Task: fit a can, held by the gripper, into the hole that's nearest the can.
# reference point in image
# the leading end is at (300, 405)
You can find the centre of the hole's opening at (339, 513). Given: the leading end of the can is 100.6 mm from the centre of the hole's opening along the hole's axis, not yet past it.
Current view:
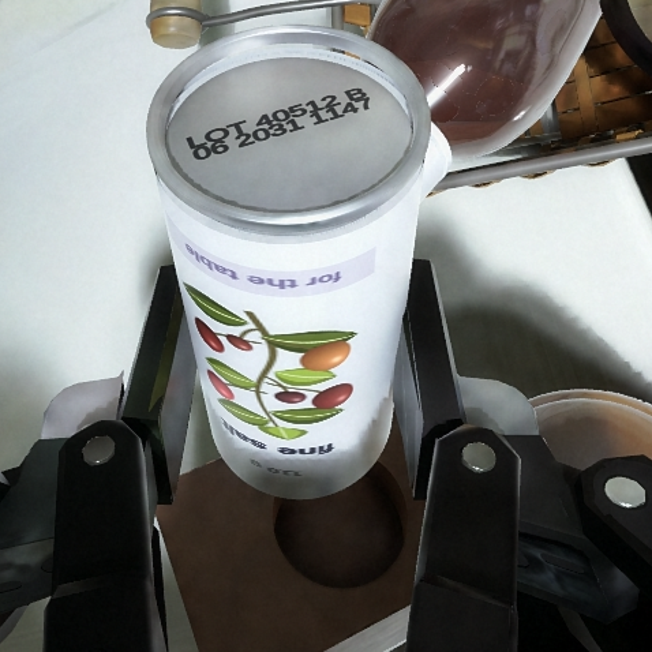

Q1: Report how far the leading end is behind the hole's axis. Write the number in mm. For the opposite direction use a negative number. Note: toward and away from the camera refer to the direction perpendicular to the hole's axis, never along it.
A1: -15

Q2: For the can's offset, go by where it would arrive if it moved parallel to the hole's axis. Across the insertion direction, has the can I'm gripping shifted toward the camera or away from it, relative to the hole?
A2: It has shifted toward the camera.

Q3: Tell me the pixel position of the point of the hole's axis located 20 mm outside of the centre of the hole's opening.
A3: (341, 488)

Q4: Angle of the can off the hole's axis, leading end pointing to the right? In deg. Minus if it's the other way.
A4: 1

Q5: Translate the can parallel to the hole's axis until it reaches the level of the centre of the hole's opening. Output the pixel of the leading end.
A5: (302, 560)

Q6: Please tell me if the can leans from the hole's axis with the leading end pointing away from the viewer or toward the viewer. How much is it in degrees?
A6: 0°

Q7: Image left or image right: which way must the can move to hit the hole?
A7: Image right

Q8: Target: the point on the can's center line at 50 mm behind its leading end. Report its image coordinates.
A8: (294, 274)
